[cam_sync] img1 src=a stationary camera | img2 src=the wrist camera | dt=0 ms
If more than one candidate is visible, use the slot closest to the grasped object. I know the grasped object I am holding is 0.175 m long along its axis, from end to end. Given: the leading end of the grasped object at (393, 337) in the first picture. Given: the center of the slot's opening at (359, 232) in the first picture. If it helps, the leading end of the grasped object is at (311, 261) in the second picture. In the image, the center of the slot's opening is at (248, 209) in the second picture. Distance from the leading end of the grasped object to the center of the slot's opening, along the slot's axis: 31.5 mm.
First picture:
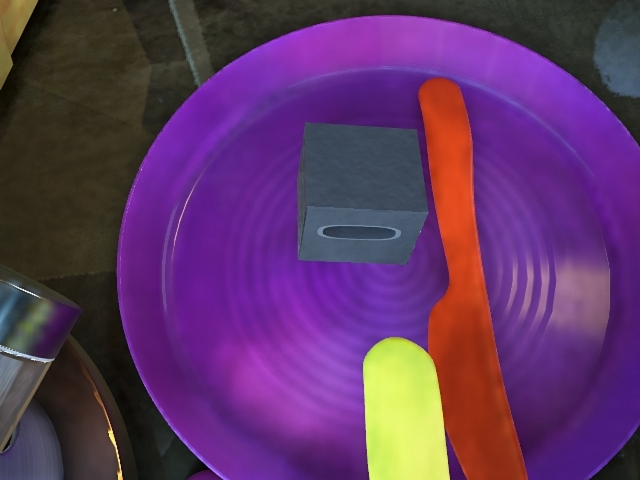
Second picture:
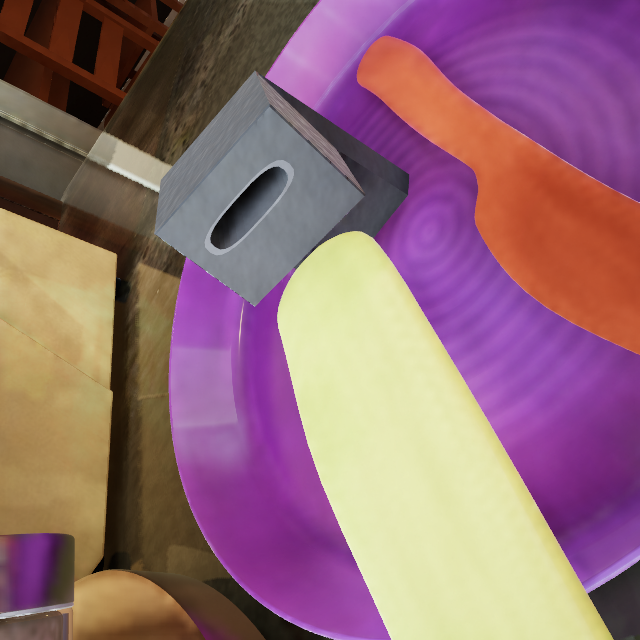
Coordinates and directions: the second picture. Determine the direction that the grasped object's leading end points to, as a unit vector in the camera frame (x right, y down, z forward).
[-0.23, -0.52, 0.83]

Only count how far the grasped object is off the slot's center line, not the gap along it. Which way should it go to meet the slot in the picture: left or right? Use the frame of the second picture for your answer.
Left

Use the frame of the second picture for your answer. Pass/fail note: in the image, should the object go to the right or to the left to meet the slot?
To the left

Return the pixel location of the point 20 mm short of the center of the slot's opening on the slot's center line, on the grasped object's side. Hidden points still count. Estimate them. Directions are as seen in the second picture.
(257, 253)

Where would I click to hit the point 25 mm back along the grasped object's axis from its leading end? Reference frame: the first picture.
(406, 432)

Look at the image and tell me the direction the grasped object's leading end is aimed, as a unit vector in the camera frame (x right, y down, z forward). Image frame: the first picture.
[-0.07, -0.85, 0.53]

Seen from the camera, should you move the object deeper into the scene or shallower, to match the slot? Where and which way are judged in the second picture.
Deeper

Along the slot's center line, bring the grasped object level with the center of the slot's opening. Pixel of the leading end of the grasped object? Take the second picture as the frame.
(285, 189)

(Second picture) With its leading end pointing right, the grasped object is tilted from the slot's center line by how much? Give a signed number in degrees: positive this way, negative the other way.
-3

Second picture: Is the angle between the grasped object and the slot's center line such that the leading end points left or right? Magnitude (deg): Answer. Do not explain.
Left, 3°

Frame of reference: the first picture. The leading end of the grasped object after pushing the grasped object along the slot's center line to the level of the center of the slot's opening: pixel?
(384, 239)

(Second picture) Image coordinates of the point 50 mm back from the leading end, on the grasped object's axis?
(437, 512)
